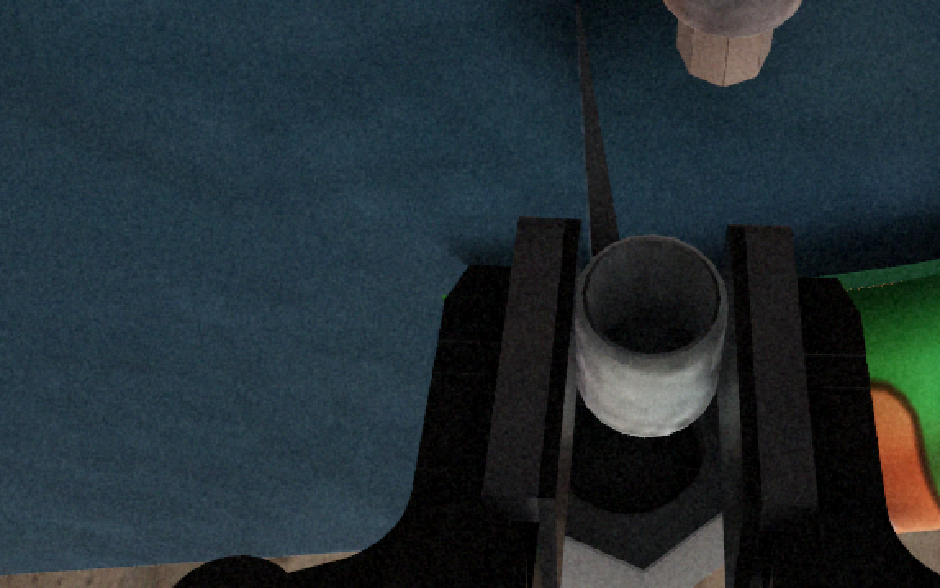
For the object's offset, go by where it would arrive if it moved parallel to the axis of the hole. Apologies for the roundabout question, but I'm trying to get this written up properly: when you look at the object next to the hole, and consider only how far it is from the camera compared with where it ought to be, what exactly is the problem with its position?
It's too far from the camera
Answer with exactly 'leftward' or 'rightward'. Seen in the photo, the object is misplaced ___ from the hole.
rightward
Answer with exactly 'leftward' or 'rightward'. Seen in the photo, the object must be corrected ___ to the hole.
leftward
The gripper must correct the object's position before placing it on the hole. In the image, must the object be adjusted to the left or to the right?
To the left
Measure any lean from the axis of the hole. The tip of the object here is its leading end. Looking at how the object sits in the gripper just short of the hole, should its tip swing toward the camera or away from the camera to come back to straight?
Its tip should swing 5° away from the camera.
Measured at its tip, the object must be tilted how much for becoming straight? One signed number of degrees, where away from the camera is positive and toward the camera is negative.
+5°
